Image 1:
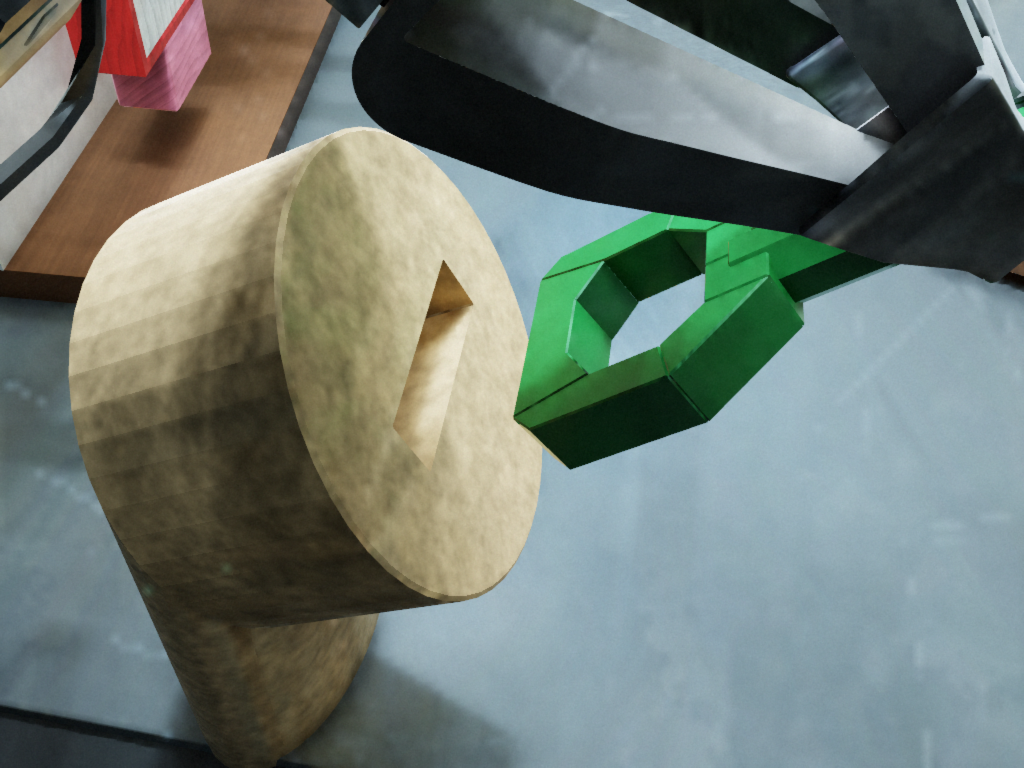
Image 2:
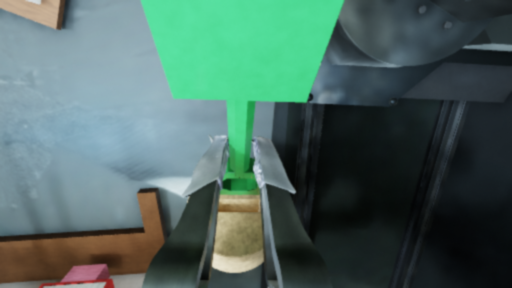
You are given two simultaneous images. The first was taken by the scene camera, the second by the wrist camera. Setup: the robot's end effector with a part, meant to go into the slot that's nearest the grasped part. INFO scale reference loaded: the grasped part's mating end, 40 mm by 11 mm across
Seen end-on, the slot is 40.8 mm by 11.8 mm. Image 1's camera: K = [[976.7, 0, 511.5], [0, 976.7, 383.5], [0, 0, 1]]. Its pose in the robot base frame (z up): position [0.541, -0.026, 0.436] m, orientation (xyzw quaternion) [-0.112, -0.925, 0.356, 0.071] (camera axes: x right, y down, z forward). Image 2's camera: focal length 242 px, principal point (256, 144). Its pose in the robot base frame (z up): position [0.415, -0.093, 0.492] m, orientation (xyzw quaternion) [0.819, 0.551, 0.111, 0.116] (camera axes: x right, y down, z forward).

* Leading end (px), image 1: (546, 364)
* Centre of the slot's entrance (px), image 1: (437, 359)
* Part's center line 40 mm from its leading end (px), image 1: (766, 271)
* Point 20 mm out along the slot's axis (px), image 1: (539, 332)
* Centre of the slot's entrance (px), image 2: (235, 205)
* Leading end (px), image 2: (239, 188)
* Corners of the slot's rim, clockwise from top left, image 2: (212, 199), (259, 199), (260, 211), (210, 212)
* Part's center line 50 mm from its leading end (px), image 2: (239, 159)
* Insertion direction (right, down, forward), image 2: [-0.06, 0.67, 0.74]
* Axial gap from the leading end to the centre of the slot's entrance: 19.1 mm
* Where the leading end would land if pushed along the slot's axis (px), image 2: (239, 200)
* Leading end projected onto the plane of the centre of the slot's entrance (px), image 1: (448, 389)
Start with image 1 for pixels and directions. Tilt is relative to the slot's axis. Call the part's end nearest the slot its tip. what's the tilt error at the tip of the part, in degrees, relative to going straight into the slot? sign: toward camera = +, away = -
-7°
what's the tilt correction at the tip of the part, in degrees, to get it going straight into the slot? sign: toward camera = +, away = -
+7°
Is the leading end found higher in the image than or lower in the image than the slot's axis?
Lower
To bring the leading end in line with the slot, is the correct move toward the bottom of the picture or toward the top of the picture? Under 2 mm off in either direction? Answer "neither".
Up
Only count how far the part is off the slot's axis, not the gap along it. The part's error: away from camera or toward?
Away from the camera.
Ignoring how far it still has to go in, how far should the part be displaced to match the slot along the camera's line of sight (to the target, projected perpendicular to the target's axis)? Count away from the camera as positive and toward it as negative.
-1.4 mm
